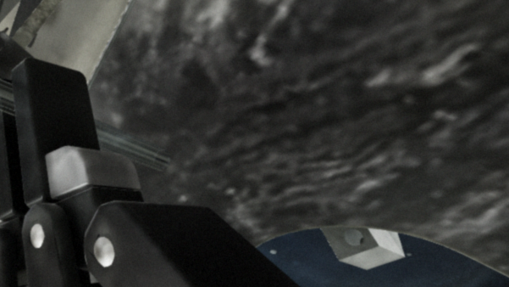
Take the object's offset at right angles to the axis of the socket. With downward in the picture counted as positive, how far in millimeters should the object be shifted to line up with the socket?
-0.8 mm

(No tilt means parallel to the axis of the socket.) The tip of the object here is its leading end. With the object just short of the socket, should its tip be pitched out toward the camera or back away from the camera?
Back away from the camera
